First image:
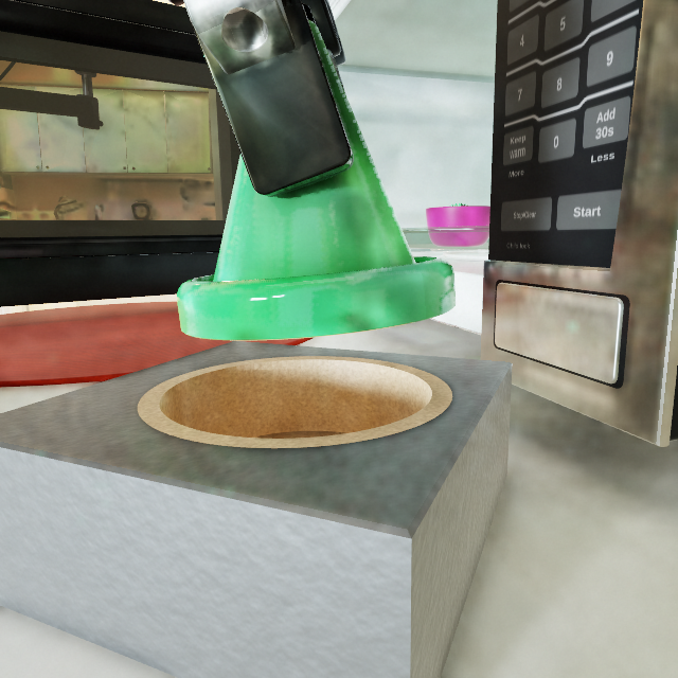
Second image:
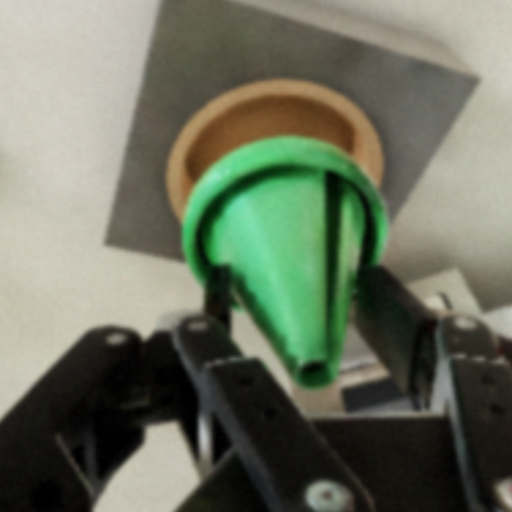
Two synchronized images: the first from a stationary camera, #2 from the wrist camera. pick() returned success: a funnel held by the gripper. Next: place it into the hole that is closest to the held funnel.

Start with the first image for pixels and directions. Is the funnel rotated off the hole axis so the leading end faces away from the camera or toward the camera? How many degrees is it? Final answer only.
Toward, 1°
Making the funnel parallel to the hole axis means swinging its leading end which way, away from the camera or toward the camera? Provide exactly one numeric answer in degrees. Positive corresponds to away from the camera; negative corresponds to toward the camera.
+1
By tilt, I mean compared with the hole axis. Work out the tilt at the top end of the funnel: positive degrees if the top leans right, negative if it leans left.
-4°
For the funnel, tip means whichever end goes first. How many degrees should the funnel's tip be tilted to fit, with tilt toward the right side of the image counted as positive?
-4°
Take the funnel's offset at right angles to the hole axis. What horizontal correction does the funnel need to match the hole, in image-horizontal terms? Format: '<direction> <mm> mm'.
left 6.2 mm
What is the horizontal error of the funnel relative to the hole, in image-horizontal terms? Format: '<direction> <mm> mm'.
right 6.2 mm
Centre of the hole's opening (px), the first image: (298,389)
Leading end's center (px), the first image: (319,314)
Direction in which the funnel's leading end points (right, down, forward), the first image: [0.09, 0.98, 0.18]
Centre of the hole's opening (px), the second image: (274,182)
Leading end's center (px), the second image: (281,227)
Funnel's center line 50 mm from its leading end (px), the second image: (303,323)
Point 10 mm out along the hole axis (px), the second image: (277,197)
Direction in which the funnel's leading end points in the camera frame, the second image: [-0.02, -0.55, 0.84]
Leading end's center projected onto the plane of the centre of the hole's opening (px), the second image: (275,196)
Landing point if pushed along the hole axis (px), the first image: (321,388)
